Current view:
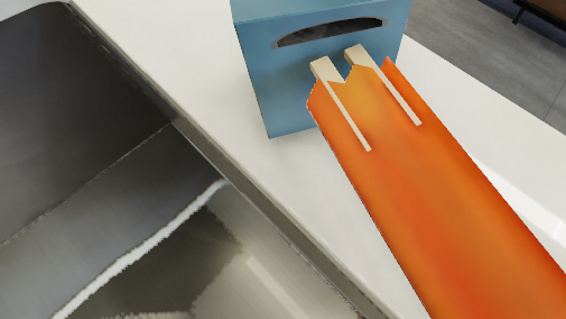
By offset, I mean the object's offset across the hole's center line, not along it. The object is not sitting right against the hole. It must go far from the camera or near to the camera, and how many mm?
Near to the camera, by 8.5 mm.
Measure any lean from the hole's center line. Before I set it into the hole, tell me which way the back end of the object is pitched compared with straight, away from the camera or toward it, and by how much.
Away from the camera by 3°
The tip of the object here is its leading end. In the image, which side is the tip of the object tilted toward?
Left
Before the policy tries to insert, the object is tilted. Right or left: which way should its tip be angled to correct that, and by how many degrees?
Right, 12 degrees
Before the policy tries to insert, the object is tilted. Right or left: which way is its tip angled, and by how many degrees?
Left, 12 degrees
